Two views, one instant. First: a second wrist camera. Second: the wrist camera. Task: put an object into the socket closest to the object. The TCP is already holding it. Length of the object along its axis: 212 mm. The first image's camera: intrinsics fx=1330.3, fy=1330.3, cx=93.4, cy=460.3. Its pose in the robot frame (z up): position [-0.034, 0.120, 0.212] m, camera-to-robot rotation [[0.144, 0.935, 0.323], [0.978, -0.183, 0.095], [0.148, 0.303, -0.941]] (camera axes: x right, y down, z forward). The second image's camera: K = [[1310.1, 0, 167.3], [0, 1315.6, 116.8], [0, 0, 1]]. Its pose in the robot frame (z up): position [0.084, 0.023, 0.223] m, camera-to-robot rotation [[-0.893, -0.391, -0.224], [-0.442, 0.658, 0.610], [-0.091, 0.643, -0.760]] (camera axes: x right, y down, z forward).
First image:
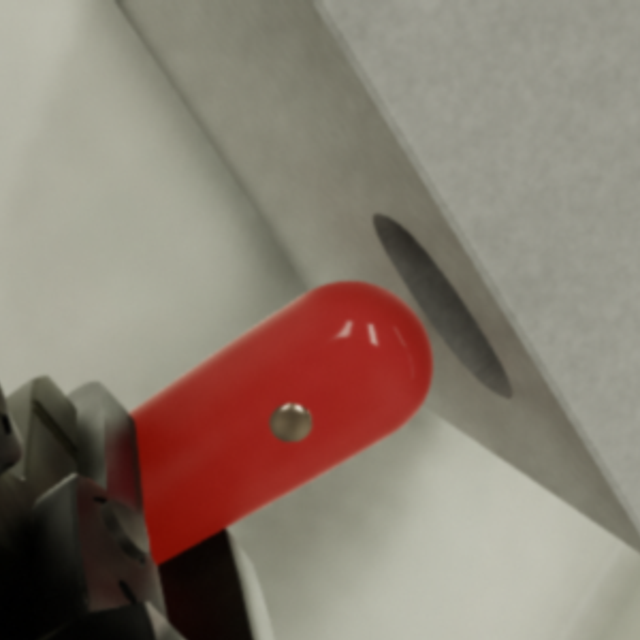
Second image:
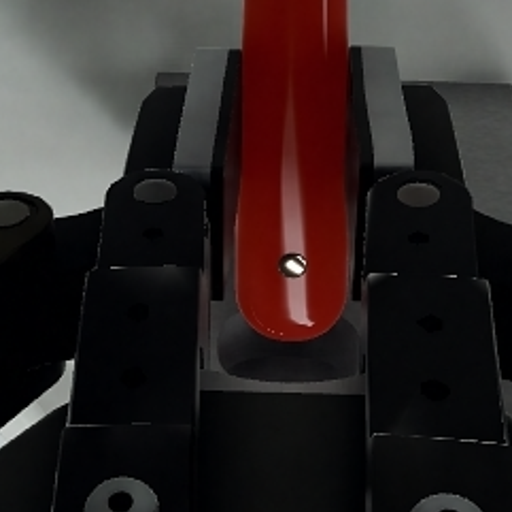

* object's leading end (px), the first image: (420, 320)
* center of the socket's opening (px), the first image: (441, 306)
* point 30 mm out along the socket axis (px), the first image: (213, 474)
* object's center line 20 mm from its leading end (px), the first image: (263, 416)
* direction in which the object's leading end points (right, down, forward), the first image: [0.79, -0.50, -0.35]
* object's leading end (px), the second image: (290, 334)
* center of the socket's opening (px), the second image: (289, 347)
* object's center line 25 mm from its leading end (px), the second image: (292, 199)
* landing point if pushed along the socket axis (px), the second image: (289, 344)
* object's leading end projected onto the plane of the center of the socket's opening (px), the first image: (439, 305)
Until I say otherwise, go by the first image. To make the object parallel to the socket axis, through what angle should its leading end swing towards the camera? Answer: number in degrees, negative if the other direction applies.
-16.3
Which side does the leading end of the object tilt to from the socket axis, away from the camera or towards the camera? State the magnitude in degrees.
16.3 degrees towards
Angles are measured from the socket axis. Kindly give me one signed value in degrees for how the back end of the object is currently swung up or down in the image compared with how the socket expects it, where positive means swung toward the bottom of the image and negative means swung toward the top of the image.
-5.0°
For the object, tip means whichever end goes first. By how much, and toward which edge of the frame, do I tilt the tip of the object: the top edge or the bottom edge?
5.0° toward the top edge
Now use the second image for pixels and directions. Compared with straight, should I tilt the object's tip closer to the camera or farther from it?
Farther from the camera.
